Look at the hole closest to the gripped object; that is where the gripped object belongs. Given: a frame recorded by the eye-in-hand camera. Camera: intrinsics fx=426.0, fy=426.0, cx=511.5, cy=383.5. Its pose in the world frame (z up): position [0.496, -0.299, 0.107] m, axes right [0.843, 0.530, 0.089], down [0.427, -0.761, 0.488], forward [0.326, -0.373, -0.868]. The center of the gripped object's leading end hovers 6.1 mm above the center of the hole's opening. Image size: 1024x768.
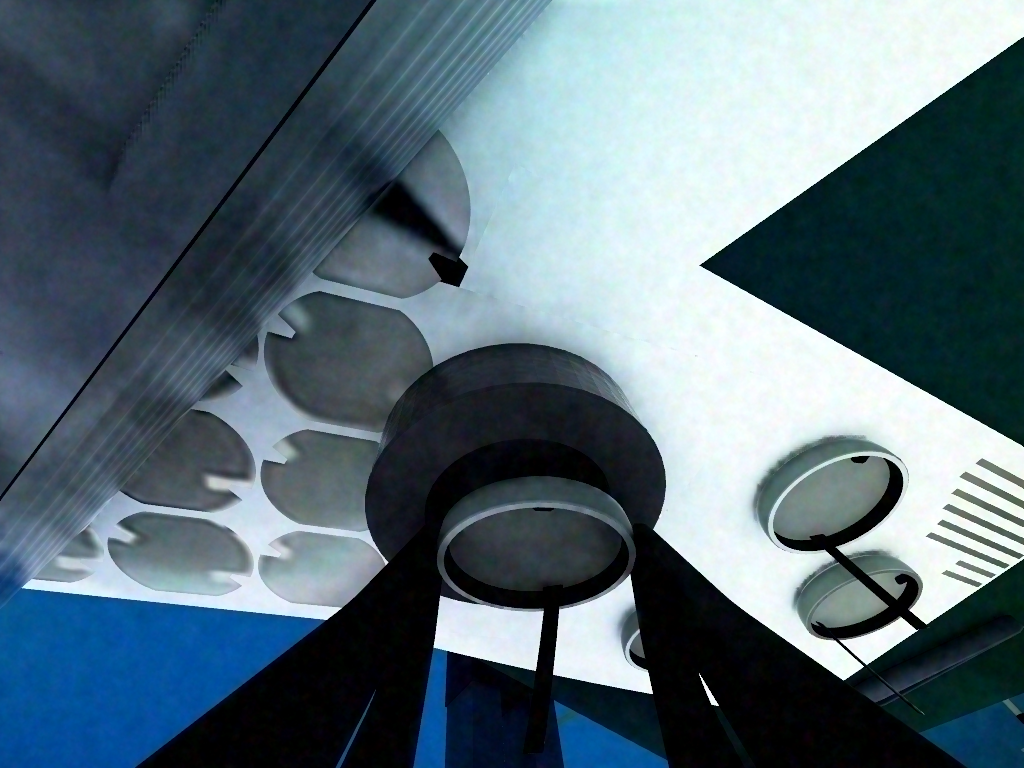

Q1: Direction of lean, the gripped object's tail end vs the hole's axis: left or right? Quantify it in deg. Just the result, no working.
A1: left, 5°

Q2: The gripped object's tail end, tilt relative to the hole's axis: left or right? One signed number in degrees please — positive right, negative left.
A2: -5

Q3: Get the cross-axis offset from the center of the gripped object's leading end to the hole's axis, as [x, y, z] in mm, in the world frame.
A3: [-2.6, -1.7, 0.0]

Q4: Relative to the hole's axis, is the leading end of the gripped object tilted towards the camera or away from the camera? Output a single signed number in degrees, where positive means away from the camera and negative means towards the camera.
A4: -7

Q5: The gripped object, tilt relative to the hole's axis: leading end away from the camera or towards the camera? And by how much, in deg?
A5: towards, 7°

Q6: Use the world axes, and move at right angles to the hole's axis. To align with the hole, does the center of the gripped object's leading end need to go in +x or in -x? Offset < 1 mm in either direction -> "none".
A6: -x

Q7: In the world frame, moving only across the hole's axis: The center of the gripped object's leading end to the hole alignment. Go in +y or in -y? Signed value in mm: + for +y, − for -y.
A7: -1.7

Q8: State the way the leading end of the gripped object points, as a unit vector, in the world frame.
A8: [0.00, 0.16, -0.99]

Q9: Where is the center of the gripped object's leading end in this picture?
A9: (534,531)

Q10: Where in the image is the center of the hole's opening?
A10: (519,514)

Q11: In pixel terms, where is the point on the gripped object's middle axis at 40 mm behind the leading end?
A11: (545,725)

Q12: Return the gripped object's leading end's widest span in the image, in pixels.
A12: 181 px

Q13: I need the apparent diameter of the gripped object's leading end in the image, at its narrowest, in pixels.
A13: 107 px

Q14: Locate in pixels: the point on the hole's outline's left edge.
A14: (426,529)

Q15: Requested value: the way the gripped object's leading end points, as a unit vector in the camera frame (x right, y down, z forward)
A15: [-0.01, -0.60, 0.80]

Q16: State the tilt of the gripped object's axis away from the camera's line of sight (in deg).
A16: 56°

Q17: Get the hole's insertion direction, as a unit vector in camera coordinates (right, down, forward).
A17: [-0.09, -0.49, 0.87]

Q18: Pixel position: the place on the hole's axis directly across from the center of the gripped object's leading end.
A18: (522,532)

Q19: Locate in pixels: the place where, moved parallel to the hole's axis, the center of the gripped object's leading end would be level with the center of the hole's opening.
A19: (531,513)

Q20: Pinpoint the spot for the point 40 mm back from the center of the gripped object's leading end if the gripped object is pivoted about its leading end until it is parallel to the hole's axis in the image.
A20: (565,712)
